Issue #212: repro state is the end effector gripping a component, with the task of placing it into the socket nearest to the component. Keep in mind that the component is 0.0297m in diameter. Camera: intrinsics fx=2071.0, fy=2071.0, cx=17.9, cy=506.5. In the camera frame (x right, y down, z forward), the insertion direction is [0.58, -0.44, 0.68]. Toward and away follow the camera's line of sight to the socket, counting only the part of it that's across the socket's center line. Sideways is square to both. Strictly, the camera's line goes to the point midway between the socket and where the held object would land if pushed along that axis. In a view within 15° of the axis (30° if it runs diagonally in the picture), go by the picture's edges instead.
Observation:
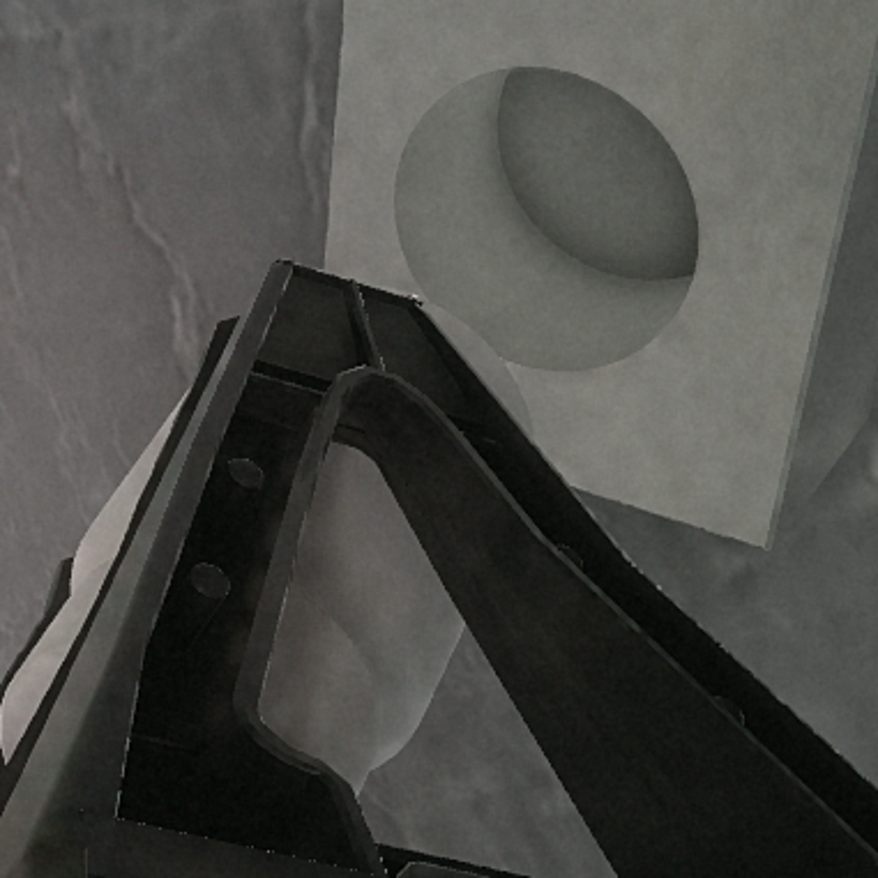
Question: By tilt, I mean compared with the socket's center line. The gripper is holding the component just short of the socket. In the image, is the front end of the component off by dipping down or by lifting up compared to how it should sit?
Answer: up
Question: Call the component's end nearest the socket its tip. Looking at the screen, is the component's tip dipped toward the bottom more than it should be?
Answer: No
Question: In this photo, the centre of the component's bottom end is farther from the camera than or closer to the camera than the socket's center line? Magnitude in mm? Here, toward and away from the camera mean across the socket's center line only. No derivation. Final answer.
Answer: farther, 3.7 mm
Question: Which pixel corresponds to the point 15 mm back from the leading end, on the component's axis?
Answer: [319, 510]
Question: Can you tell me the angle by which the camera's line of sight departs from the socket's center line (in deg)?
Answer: 31°
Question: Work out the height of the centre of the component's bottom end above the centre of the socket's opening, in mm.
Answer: 35.7 mm
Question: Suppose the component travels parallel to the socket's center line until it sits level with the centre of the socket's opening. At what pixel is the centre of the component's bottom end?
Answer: [538, 270]
